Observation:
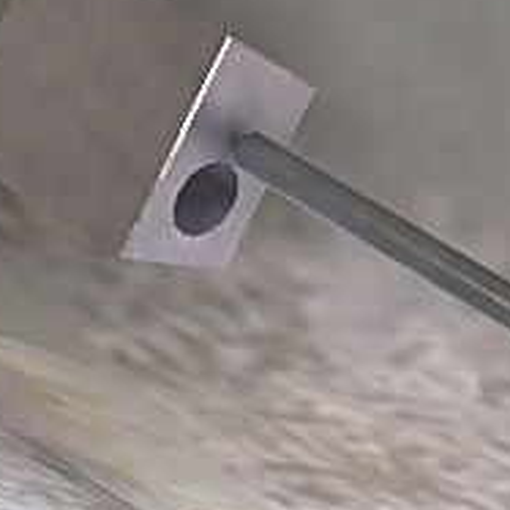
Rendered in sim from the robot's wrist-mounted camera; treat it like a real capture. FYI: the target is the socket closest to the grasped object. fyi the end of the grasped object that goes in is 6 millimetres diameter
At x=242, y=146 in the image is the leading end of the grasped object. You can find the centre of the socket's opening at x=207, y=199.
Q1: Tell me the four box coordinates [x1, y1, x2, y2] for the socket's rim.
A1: [172, 161, 238, 236]
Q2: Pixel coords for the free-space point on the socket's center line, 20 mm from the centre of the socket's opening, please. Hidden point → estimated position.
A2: x=317, y=265
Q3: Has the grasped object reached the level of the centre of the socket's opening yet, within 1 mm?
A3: Yes
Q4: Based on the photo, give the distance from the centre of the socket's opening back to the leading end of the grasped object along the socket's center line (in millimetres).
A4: 0 mm
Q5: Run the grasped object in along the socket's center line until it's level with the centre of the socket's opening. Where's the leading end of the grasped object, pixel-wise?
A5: x=240, y=145
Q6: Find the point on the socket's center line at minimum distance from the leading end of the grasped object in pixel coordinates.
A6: x=209, y=201
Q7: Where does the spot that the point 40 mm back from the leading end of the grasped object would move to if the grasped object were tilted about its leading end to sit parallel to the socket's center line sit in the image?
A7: x=472, y=277
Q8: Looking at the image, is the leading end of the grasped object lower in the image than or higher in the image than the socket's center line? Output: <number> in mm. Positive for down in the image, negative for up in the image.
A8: -9
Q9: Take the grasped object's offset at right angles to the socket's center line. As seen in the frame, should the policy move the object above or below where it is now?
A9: Below
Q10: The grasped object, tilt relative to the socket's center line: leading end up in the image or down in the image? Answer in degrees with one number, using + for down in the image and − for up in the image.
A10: -1
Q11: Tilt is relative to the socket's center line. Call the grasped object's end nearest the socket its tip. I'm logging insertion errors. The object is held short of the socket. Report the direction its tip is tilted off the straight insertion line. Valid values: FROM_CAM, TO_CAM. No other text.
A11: TO_CAM
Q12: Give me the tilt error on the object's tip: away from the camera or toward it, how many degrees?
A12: Toward the camera, 4°
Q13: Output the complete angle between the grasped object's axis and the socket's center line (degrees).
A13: 4°
